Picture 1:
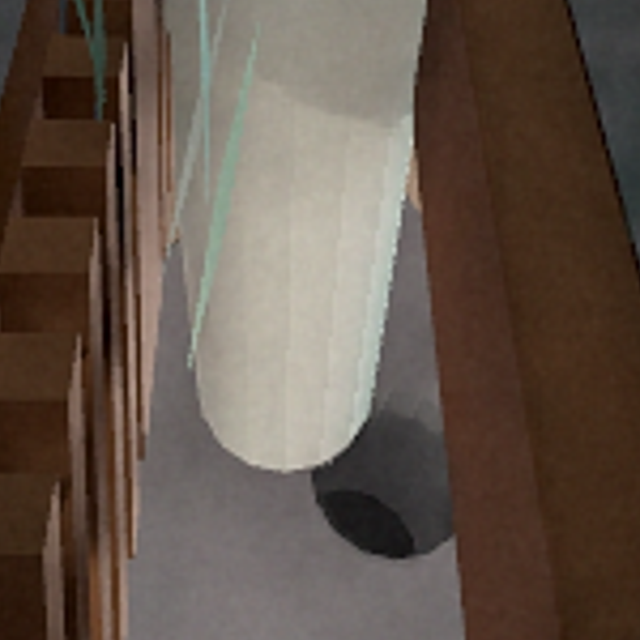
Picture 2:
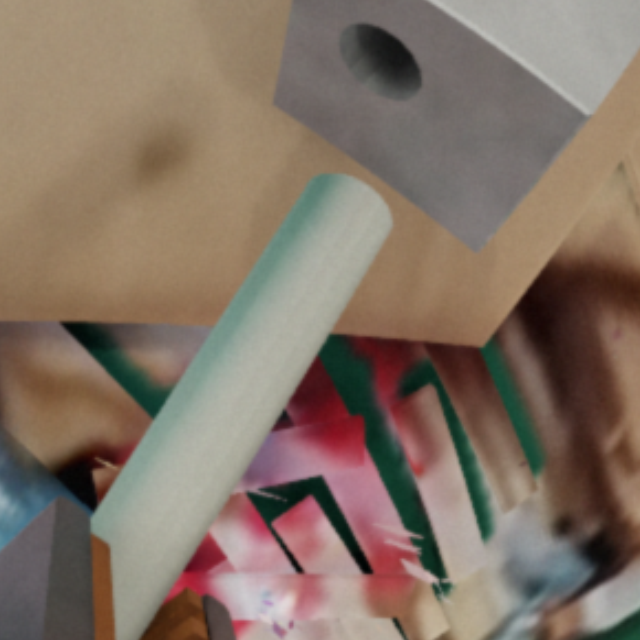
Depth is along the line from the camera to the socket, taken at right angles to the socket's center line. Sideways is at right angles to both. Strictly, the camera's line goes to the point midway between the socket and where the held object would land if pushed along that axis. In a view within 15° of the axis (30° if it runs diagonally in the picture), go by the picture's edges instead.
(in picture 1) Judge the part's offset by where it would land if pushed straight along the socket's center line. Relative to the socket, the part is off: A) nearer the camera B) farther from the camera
A
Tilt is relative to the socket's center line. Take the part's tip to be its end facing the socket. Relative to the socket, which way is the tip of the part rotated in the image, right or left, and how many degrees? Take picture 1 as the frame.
Right, 4 degrees
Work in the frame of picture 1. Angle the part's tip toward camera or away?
toward
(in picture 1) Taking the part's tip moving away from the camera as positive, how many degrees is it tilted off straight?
7°
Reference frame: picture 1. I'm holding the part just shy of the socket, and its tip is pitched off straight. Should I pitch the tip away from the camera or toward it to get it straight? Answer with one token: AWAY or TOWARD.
TOWARD
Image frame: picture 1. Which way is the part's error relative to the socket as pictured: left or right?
Left
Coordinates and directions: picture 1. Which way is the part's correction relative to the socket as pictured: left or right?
Right
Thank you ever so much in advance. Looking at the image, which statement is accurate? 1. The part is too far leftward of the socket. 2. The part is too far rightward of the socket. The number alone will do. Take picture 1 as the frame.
1
